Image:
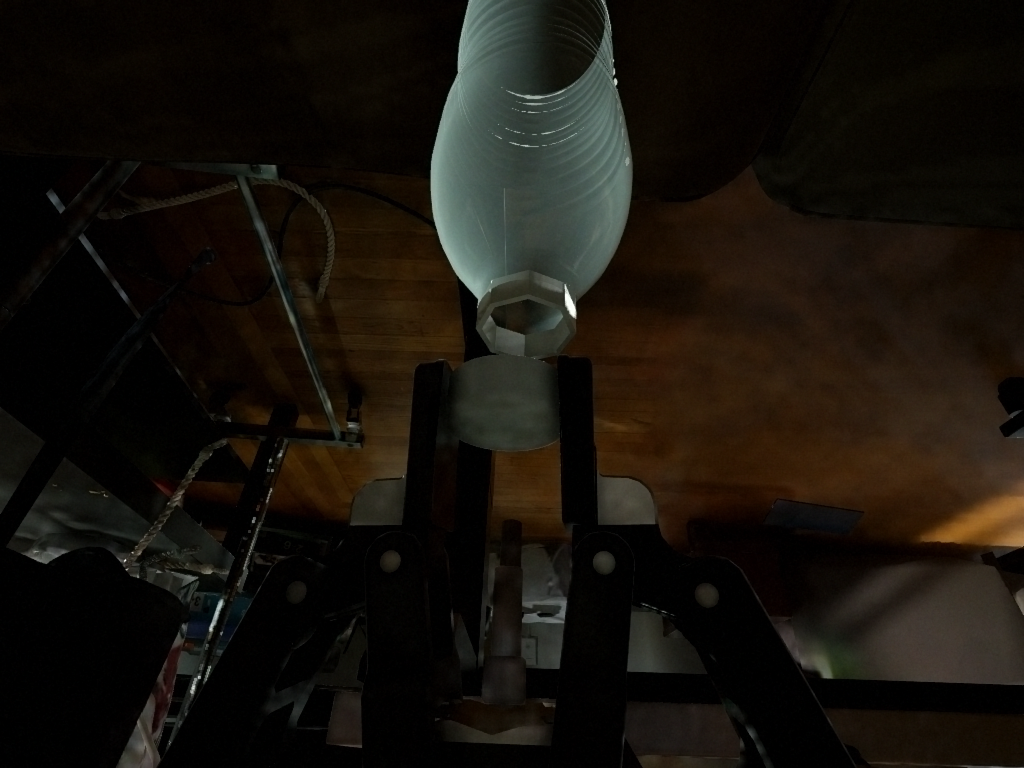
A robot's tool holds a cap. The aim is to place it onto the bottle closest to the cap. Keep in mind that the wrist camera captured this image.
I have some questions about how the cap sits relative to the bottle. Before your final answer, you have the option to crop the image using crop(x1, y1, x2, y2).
crop(410, 260, 600, 450)
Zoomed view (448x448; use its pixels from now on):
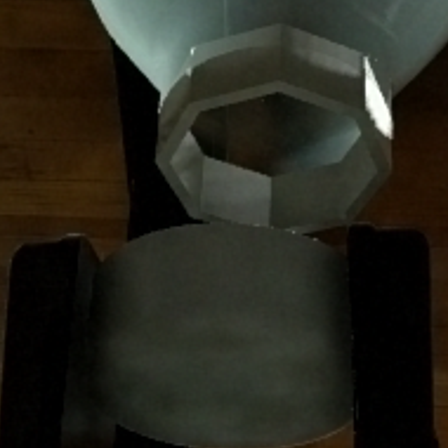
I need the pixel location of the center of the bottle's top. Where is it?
[273, 167]
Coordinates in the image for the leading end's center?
[232, 296]
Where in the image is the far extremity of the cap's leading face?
[231, 359]
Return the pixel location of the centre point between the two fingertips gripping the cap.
[230, 266]
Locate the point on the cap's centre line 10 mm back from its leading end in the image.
[228, 383]
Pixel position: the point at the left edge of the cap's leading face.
[91, 291]
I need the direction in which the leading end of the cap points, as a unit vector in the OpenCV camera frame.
[0.04, -0.87, 0.49]
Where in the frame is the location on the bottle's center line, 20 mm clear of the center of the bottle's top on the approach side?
[270, 325]
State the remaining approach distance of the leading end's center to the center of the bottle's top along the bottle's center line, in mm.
10.6 mm
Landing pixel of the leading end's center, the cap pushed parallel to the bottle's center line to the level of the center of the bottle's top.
[235, 219]
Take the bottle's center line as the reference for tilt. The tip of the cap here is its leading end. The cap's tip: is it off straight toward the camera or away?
Toward, by 7°.
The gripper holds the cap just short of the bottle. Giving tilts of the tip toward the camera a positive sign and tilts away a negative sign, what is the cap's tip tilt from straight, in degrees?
+7°
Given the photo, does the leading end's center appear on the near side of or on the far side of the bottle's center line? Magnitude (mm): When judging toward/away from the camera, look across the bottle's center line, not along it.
far side, 8.7 mm
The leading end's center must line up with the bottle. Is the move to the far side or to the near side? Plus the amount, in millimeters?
near side, 8.7 mm
